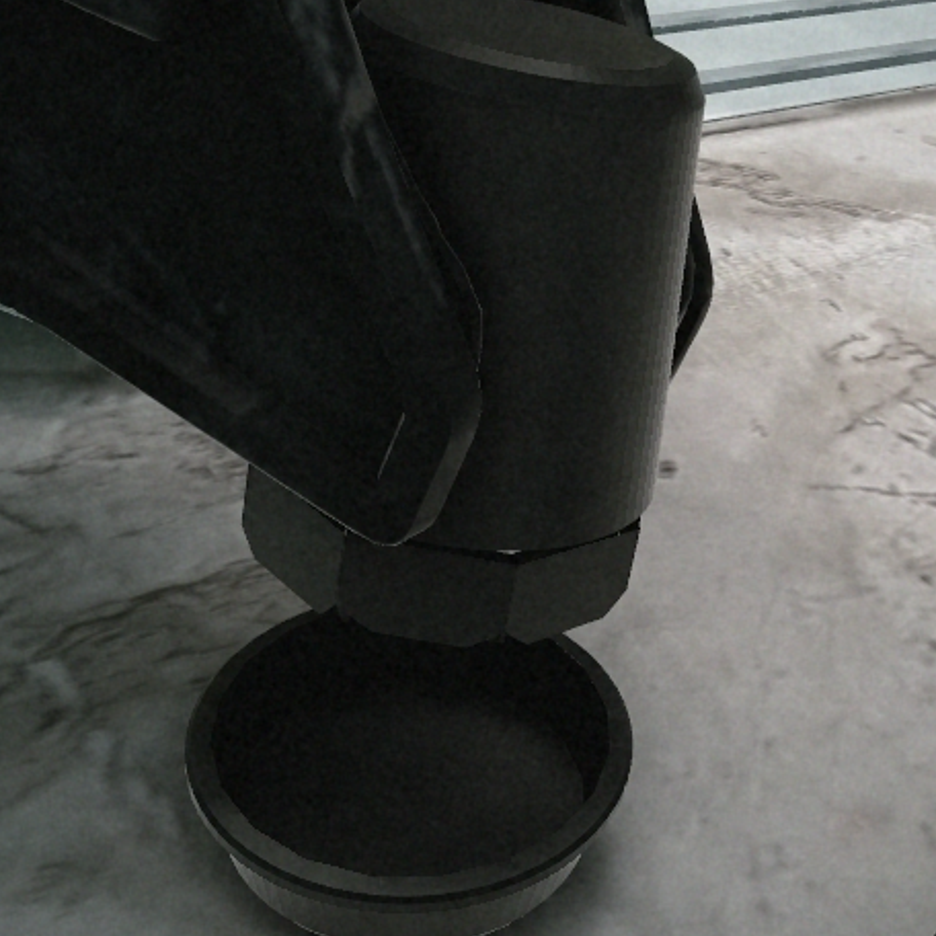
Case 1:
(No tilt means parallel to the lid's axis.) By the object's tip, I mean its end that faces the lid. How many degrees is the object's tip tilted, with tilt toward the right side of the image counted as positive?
-6°
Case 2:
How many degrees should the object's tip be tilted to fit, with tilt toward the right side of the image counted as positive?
6°
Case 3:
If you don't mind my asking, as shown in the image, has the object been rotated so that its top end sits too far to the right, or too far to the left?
Its top end sits 6° too far to the right.
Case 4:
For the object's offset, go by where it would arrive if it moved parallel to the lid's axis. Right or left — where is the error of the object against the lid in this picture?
Right
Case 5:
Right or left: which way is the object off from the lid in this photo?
It's off to the right.
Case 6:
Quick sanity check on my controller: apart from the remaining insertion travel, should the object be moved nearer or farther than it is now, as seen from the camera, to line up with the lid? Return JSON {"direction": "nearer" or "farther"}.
{"direction": "nearer"}
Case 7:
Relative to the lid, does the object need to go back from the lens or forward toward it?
Forward toward the lens, 2 mm.
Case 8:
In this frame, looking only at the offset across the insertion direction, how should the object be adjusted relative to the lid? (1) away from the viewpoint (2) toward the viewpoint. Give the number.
2
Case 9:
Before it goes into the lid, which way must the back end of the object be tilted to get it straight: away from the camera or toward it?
The back end must be tilted 7° toward the camera.
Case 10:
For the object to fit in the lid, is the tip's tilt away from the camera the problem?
No
